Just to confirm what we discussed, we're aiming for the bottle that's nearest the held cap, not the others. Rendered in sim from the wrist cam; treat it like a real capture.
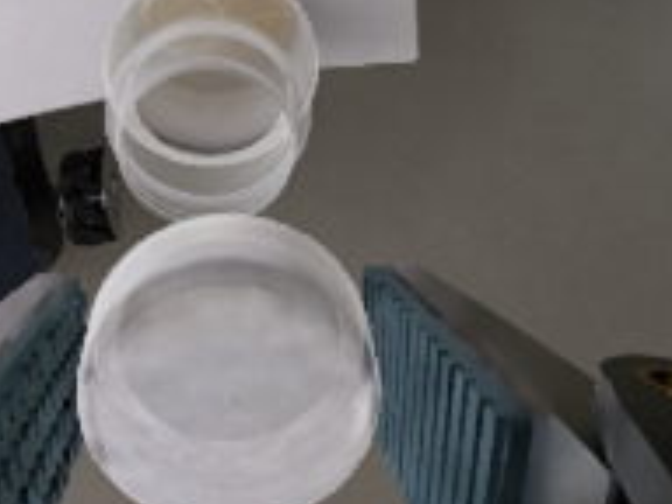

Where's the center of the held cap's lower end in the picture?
(228, 346)

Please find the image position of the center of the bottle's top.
(206, 146)

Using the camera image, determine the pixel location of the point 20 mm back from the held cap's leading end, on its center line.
(228, 412)

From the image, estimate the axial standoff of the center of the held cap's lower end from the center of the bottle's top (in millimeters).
42 mm

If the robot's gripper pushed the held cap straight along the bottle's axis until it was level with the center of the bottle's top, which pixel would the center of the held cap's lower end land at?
(225, 221)

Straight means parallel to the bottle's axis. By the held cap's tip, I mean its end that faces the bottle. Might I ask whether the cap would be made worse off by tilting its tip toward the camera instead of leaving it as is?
No

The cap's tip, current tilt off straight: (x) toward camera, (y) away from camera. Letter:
y

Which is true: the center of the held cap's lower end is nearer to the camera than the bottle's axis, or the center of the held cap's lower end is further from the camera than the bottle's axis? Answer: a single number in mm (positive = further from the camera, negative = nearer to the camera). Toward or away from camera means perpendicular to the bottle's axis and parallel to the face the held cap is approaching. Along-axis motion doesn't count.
16

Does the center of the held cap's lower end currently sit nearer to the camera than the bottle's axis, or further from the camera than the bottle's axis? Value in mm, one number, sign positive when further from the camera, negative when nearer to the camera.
16
